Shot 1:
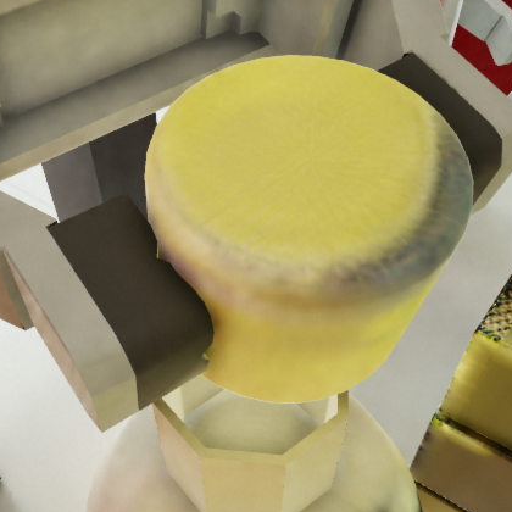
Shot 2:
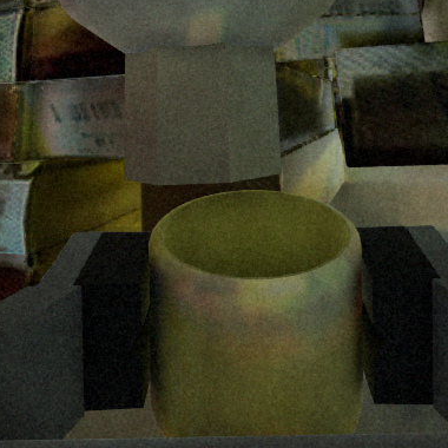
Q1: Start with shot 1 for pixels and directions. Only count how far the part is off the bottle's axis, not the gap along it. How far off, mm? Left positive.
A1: -3.2 mm

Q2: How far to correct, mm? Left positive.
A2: 3.2 mm

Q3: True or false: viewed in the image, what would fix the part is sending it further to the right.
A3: False

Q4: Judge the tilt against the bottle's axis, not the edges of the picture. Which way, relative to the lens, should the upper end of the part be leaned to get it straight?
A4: Away from the lens

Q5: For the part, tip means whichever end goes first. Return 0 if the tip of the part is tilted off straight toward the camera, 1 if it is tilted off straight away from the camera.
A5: 1

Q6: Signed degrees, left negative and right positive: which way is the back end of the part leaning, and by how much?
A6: +6°

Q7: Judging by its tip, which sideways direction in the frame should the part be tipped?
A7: Right

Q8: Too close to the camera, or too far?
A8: Too far.

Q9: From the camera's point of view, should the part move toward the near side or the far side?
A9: Toward the near side.
